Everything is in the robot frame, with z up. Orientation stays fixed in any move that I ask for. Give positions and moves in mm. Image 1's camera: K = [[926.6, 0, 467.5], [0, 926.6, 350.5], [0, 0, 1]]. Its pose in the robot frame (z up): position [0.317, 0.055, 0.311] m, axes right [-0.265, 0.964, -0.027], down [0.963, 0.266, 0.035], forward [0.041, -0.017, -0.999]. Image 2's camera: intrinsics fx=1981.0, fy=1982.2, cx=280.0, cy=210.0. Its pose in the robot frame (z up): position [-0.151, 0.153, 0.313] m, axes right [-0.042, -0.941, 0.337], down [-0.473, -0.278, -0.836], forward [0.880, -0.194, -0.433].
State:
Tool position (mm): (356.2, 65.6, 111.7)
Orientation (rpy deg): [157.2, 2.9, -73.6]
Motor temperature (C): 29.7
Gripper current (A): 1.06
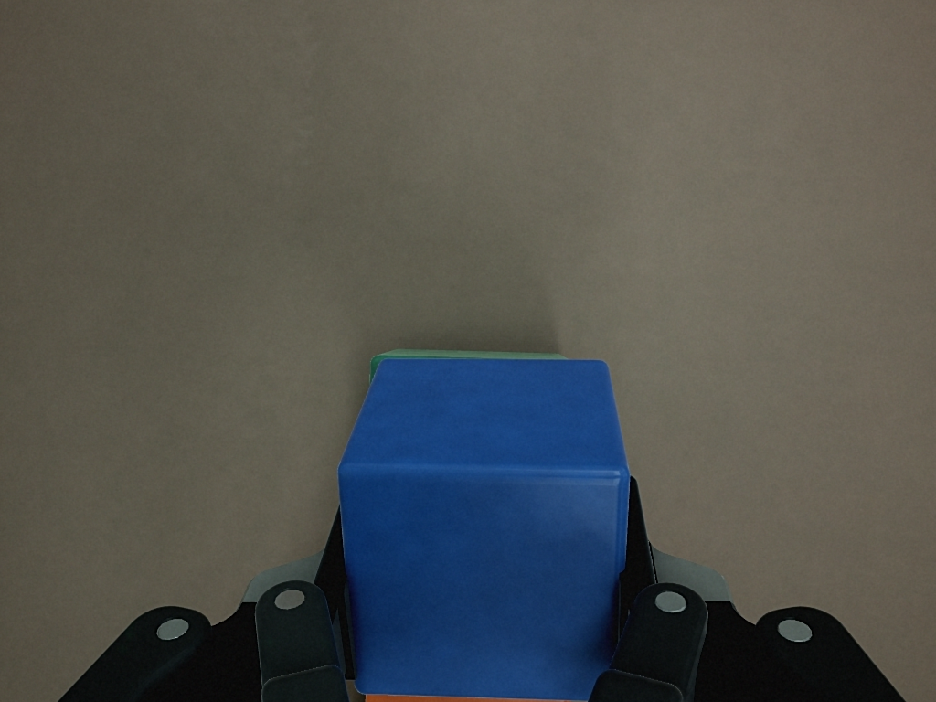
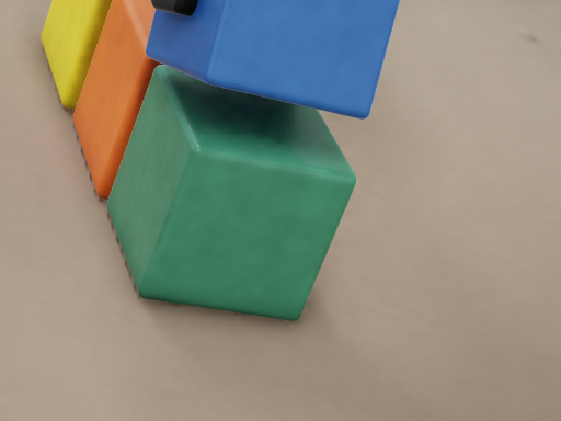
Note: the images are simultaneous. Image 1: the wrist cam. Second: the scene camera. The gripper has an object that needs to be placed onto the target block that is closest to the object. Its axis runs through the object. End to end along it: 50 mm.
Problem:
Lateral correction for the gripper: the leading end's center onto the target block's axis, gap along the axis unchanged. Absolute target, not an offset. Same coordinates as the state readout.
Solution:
(360.3, 61.1, 111.7)
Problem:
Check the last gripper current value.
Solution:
1.06 A
